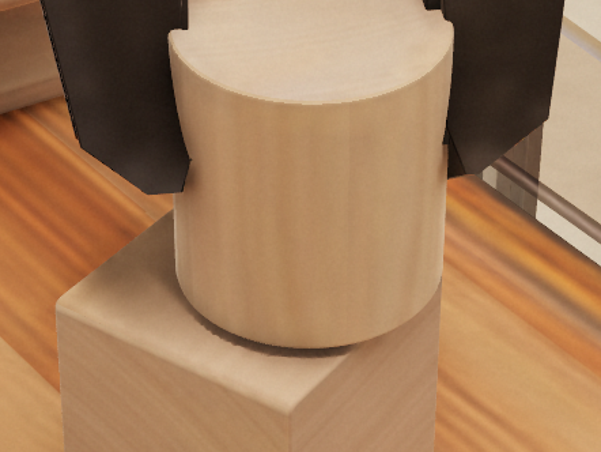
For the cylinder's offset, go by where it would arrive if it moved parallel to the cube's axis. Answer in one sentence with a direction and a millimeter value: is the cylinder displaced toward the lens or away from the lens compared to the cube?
It is displaced 1 mm away from the lens.

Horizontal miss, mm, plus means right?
6 mm

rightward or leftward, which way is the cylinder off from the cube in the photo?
rightward

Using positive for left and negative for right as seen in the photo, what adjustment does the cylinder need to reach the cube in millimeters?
+6 mm
